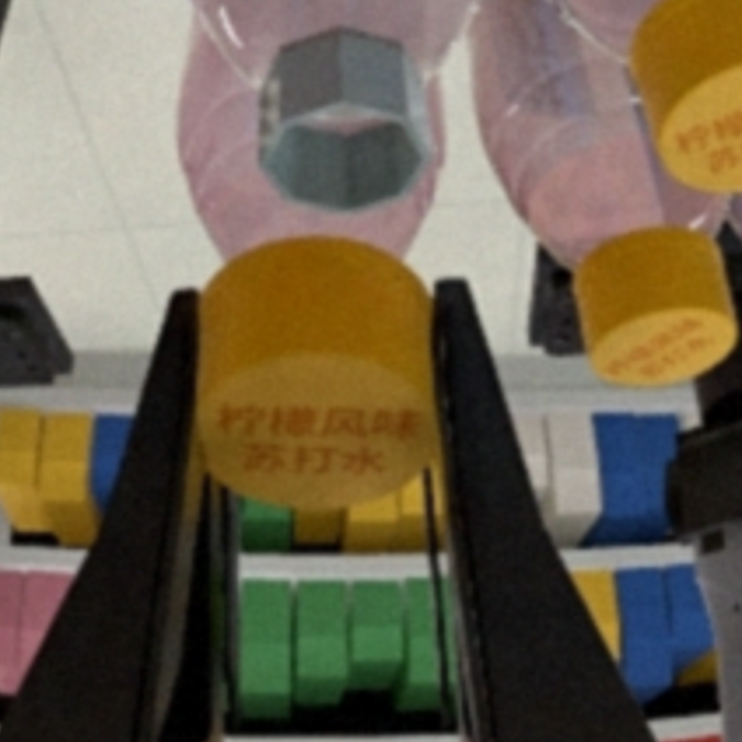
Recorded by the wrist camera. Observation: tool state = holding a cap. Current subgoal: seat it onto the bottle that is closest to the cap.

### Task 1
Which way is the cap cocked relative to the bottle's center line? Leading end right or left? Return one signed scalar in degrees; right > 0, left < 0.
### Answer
-0.4
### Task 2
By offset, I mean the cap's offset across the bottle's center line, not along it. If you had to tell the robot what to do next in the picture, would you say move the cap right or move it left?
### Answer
I'd say move it right.
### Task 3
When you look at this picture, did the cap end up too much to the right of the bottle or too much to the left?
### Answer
left
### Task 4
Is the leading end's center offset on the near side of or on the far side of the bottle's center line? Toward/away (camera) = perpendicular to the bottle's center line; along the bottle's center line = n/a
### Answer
Near side
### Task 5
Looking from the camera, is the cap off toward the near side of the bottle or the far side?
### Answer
Near side
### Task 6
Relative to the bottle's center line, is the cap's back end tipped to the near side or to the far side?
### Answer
Near side
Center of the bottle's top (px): [345, 162]
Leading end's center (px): [315, 327]
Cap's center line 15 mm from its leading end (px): [316, 416]
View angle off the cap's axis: 45.3 deg
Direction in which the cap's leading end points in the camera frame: [0.00, -0.65, 0.76]
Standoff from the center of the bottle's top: 29.9 mm
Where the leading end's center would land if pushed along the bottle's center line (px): [312, 152]
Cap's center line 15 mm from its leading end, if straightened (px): [316, 432]
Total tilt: 13.2 deg
